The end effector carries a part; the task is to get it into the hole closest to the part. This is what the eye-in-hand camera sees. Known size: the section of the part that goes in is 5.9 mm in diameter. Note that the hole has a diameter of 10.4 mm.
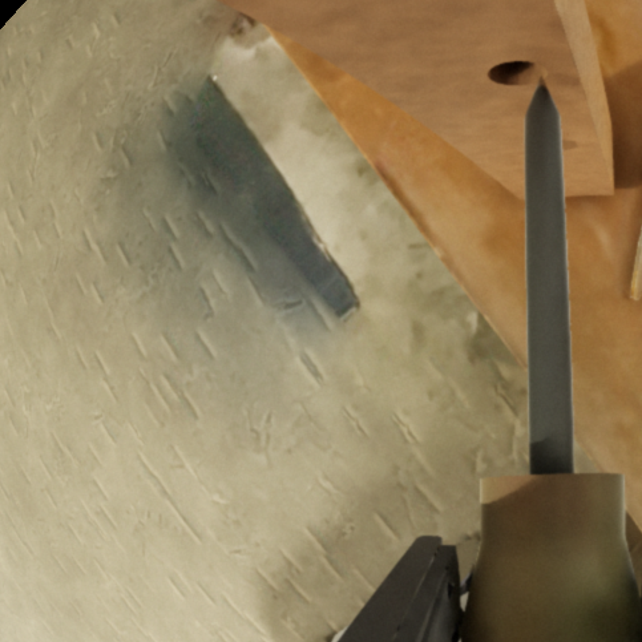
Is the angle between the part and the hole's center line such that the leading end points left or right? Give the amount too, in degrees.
0°
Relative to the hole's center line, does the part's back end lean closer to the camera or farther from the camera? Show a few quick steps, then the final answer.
If it were straight, the part would be seen about 63° from end-on
It's seen about 41° from end-on
Its back end leans 63 - 41 = 22° closer to the camera, so its leading end points farther from the camera
Final answer: closer
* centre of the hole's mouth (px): (517, 73)
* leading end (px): (541, 74)
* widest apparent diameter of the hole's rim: 59 px
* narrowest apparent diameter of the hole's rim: 24 px
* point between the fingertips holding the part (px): (555, 590)
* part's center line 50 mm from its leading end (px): (549, 320)
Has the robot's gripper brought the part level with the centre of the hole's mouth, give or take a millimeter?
yes
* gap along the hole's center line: 0.2 mm
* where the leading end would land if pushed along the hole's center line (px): (541, 73)
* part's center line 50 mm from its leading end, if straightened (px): (547, 338)
